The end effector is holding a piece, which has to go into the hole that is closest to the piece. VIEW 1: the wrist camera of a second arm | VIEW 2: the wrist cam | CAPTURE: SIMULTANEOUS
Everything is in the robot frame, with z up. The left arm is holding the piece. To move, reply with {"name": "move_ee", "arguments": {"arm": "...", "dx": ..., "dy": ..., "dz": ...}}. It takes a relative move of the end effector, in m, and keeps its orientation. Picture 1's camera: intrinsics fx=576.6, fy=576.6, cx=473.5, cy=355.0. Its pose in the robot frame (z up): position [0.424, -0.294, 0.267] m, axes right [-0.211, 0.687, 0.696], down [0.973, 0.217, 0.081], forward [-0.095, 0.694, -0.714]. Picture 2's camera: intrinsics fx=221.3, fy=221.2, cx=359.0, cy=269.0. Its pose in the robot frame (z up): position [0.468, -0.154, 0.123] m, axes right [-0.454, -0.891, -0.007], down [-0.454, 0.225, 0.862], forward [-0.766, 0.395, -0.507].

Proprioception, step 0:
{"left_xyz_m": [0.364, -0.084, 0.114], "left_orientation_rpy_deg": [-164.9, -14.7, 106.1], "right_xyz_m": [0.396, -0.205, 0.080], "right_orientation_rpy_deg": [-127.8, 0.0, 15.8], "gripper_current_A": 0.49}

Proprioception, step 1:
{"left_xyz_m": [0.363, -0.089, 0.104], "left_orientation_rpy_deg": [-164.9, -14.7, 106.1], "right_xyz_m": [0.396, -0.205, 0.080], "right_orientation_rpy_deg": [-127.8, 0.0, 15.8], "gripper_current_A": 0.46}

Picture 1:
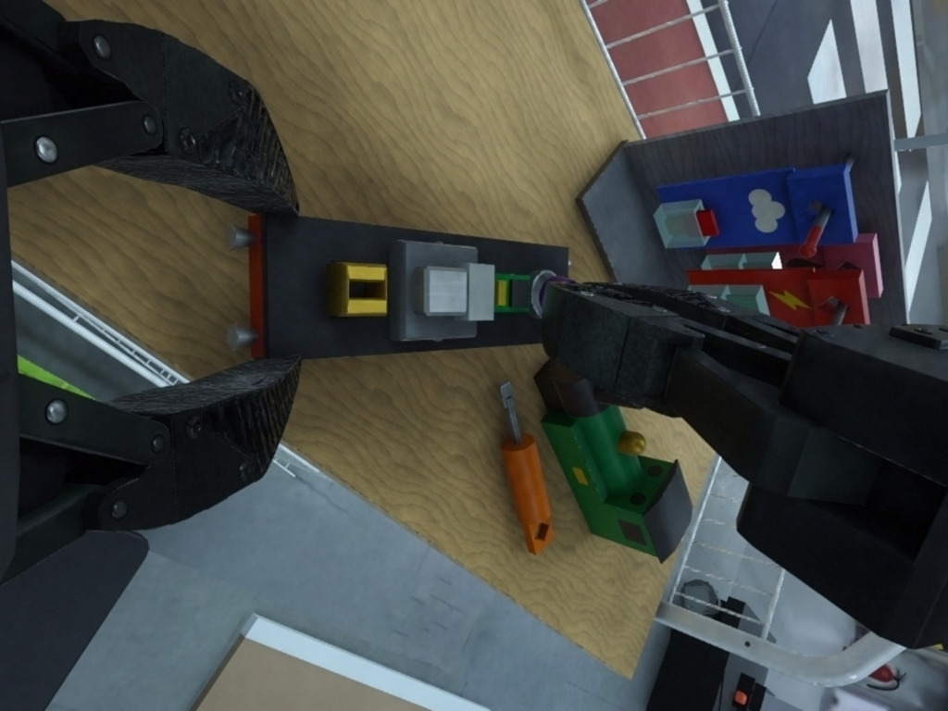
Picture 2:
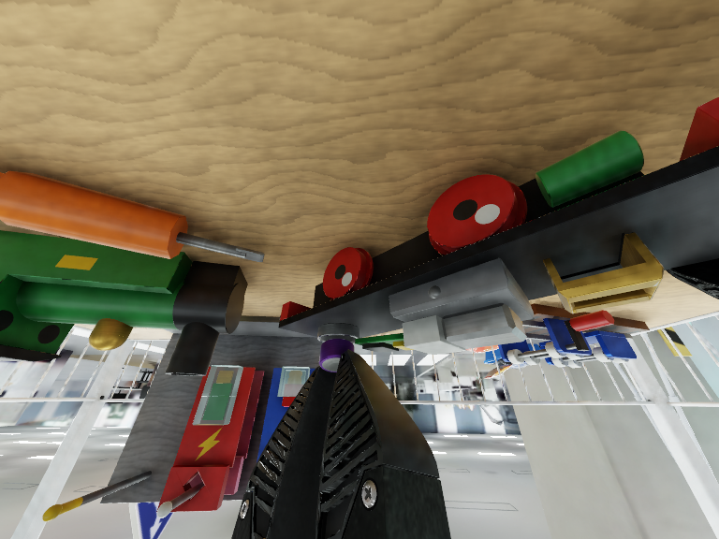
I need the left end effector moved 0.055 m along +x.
{"name": "move_ee", "arguments": {"arm": "left", "dx": 0.055, "dy": 0.000, "dz": 0.000}}

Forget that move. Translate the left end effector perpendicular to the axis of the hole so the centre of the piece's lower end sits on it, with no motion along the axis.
{"name": "move_ee", "arguments": {"arm": "left", "dx": 0.000, "dy": 0.000, "dz": 0.000}}
